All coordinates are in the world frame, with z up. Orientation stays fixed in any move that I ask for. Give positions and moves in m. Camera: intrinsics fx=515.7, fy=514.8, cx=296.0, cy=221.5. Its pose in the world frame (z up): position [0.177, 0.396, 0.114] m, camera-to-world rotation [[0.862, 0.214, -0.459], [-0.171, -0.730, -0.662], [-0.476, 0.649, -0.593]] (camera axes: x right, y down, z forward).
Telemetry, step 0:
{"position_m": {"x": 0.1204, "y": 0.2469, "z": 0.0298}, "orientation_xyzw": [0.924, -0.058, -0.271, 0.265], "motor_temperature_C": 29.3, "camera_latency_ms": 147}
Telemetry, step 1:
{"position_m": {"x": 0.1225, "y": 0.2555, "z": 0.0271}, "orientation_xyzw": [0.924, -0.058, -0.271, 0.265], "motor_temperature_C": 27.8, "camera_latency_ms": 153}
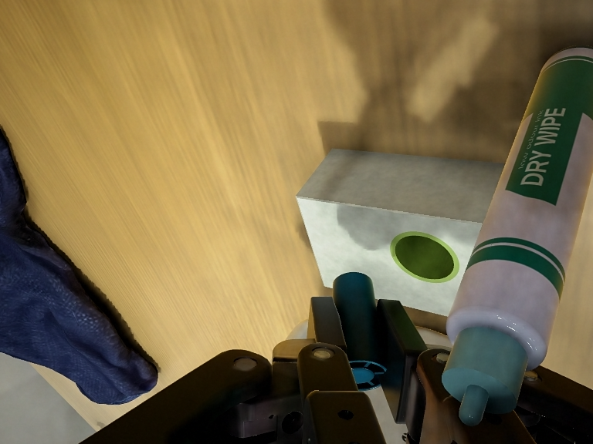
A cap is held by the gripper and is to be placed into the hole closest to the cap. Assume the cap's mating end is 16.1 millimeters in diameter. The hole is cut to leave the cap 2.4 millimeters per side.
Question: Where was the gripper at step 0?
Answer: {"x": 0.1204, "y": 0.2469, "z": 0.0298}
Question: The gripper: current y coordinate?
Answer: 0.2555
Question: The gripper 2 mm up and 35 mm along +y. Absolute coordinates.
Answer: {"x": 0.1225, "y": 0.2905, "z": 0.0291}
